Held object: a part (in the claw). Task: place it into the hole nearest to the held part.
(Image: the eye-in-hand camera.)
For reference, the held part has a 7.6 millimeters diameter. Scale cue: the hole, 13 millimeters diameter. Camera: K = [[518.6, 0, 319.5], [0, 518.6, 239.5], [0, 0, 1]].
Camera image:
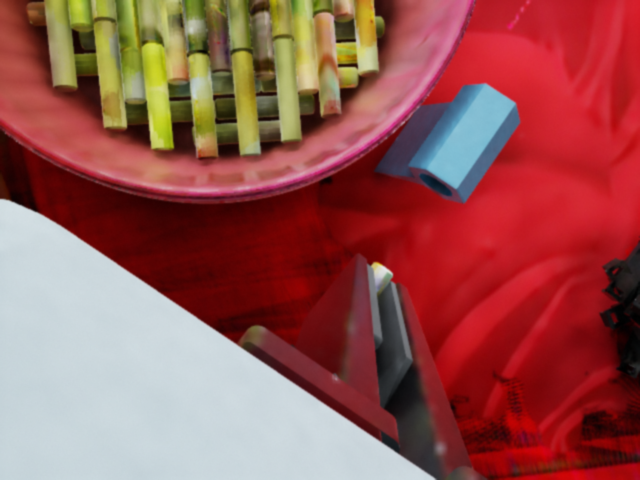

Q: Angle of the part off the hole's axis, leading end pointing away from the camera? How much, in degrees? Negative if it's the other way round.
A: -1
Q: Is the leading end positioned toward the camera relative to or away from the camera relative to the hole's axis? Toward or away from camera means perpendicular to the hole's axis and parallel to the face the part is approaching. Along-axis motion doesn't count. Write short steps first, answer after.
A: Leading end at (384, 267), hole at (435, 184)
Gap along the axis ≈ 32.2 mm
Pushed straight in, it lands at (441, 185)
Its miss has a component of 2.1 px toward the camera
Scale that way ≈ 0.78 px/mm
Offset = 2.1 / 0.78 = 2.7 mm
So: Toward
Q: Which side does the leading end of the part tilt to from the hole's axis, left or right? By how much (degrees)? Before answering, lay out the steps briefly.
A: Leading end at (384, 267)
10 mm back along its center line: (366, 292)
If it were straight, that would be at (366, 293)
The difference has a component of 0.5 px left
At about 3.14 px/mm, that's 0.5 / 3.14 = 0.2 mm
Its back end leans asin(0.2 / 10) = 1° that way, so its leading end points right
So: Right, 1°
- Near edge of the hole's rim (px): (438, 180)
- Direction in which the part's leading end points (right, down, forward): [0.58, -0.81, 0.02]
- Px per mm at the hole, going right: 3.1
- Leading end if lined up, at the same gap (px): (380, 265)
